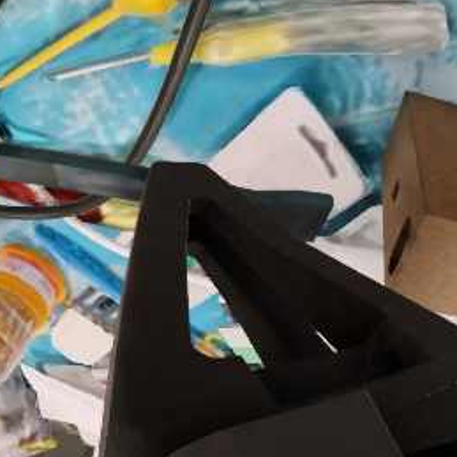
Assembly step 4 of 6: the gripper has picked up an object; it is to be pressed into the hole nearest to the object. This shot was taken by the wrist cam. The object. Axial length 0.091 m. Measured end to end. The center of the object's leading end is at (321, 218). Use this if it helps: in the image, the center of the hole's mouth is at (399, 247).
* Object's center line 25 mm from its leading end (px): (238, 205)
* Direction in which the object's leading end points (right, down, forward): [0.87, 0.15, 0.47]
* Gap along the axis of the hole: 24.5 mm
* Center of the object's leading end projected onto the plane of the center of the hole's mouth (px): (403, 237)
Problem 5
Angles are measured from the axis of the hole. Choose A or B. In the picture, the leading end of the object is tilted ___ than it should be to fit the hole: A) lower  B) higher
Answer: B
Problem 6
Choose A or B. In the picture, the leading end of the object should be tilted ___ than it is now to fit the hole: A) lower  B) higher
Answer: A
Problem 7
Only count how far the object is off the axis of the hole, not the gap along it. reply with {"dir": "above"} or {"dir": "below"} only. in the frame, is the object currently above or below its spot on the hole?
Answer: {"dir": "above"}
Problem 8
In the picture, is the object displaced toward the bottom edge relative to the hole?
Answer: No
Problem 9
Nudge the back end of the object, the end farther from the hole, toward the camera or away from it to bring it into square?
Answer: Away from it
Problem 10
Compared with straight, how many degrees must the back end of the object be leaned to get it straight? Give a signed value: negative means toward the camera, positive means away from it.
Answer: +24°
